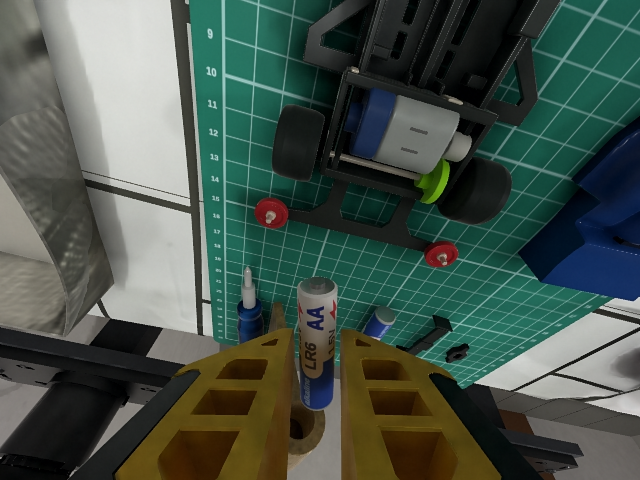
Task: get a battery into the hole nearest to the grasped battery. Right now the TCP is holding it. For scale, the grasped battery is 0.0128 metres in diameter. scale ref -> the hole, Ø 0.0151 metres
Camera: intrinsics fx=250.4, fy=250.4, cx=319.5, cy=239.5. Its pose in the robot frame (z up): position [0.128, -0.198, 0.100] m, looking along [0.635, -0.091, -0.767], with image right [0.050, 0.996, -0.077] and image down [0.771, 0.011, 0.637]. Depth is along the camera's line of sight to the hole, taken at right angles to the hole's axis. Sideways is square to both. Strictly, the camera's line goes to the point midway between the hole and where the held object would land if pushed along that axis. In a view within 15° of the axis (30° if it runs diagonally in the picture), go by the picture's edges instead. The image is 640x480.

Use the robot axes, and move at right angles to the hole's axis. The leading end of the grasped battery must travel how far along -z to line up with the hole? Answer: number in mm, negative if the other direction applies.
-0.2
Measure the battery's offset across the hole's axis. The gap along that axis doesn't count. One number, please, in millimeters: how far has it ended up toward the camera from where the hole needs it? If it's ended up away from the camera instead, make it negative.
-1.0 mm
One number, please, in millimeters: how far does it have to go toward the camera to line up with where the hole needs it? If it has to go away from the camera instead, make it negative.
+1.0 mm
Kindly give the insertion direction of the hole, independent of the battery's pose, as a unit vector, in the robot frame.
[0.96, -0.27, 0.00]
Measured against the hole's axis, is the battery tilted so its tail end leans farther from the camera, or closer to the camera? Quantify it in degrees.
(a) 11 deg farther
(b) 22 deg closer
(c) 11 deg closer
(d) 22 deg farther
a
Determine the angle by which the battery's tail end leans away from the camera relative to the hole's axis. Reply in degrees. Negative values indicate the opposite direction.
+11
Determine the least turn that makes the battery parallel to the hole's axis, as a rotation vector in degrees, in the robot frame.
[5, 18, -13]
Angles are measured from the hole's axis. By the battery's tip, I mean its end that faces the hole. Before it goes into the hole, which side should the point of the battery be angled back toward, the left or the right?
It should be angled back toward the left.
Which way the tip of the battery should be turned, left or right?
It should be turned to the left.
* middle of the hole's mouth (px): (298, 418)
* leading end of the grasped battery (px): (316, 396)
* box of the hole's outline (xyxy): [282, 400, 314, 439]
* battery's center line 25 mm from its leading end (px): (317, 345)
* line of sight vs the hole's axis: 16 deg
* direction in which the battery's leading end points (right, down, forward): [-0.01, 0.93, 0.36]
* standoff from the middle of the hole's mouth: 30.6 mm
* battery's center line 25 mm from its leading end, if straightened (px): (333, 369)
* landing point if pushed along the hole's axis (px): (302, 418)
